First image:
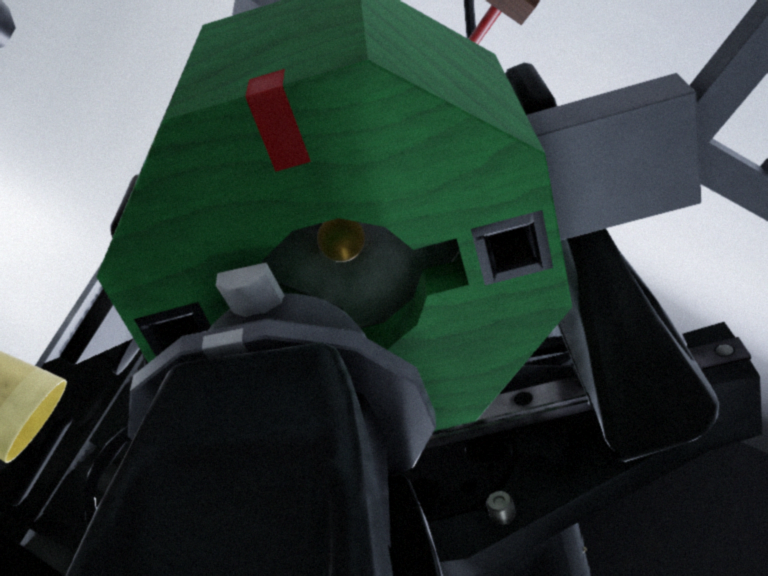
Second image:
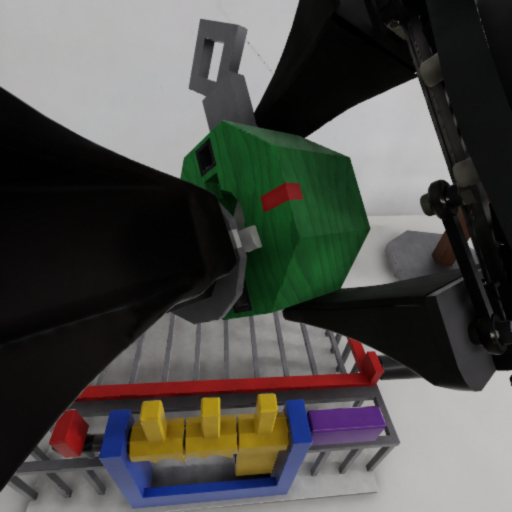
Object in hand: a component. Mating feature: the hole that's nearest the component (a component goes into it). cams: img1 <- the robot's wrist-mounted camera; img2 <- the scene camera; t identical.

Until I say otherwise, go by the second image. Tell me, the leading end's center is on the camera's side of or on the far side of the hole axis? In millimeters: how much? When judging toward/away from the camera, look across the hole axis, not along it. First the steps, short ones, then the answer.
The second image: leading end at (221, 250), hole at (222, 225)
The first image: leading end at (288, 339), hole at (343, 293)
Let g be the gap along the axis, d the offset away from the second image's camera, and s the offset downward in the second image
s ≈ 8.6 mm
In the second image it looks 1.2 mm out along the axis: 0.8 g + 0.6 d - 0.03 s = 1.2
In the first image it looks 6.7 mm out along the axis: 0.59 g - 0.81 d + 0.06 s = 6.7
Solving: g = 4.9 mm, d = -4.1 mm
Answer: 4.1 mm to the camera's side
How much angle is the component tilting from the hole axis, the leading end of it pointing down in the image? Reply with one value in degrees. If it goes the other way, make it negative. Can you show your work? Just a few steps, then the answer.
Leading end at (221, 250)
10 mm back along its center line: (200, 255)
If it were straight, that would be at (195, 254)
The difference has a component of 1.0 px down in the image
At about 3.16 px/mm, that's 1.0 / 3.16 = 0.3 mm
Its tail end leans asin(0.3 / 10) = 2° that way, so its leading end points up in the image
Answer: -2
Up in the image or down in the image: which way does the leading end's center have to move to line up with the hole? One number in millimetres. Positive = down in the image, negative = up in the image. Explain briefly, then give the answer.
Leading end at (221, 250), hole at (222, 225)
Gap along the axis ≈ 4.8 mm
Pushed straight in, it lands at (232, 249)
Its miss has a component of 24.5 px down in the image
Scale that way ≈ 2.84 px/mm
Offset = 24.5 / 2.84 = 8.6 mm
Answer: -8.6
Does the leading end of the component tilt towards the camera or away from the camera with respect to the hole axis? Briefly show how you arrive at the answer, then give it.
If it were straight, the component would be seen about 54° from end-on
It's seen about 42° from end-on
Its tail end leans 54 - 42 = 12° towards the camera, so its leading end points away from the camera
Answer: away
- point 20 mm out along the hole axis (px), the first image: (345, 384)
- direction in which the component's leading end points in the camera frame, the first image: [-0.03, -0.74, 0.67]
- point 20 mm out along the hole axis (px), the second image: (171, 229)
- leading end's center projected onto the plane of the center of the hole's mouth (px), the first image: (289, 319)
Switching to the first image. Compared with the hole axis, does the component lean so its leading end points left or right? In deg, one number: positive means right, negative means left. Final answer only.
0
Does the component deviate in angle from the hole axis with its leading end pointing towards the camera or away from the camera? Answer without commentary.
towards
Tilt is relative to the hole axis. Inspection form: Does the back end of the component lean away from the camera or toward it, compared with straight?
The back end leans 12° away from the camera.
